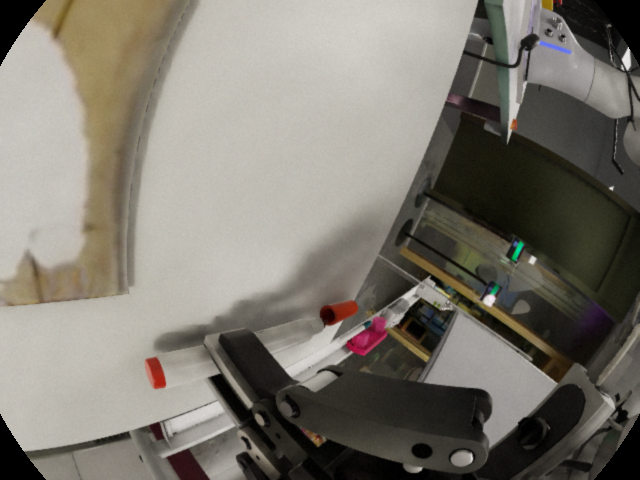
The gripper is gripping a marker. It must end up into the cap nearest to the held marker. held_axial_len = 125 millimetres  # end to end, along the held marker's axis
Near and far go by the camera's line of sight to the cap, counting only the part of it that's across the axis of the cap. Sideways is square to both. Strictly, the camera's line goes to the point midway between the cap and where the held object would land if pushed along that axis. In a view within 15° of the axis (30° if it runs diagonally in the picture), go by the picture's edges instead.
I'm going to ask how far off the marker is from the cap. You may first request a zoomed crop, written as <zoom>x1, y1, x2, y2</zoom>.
<zoom>260, 250, 360, 350</zoom>
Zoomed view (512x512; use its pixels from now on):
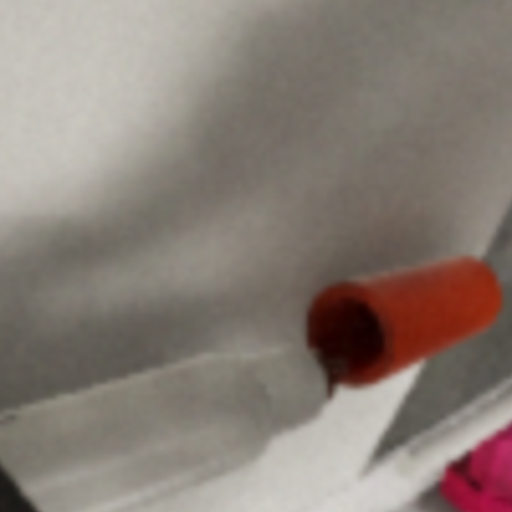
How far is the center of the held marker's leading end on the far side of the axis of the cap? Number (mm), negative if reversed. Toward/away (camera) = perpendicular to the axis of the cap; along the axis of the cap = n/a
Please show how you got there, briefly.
Leading end at (347, 364), cap at (348, 336)
Gap along the axis ≈ 8.2 mm
Pushed straight in, it lands at (379, 352)
Its miss has a component of 23.4 px toward the camera
Scale that way ≈ 5.49 px/mm
Offset = 23.4 / 5.49 = 4.3 mm
Answer: -4.3
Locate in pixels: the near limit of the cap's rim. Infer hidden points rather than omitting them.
(379, 324)
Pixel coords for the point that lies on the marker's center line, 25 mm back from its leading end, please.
(234, 406)
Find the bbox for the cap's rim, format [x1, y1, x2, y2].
[315, 297, 382, 375]
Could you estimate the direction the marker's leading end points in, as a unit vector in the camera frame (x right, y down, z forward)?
[0.59, 0.04, 0.80]
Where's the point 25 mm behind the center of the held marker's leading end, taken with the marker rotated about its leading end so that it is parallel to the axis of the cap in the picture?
(235, 404)
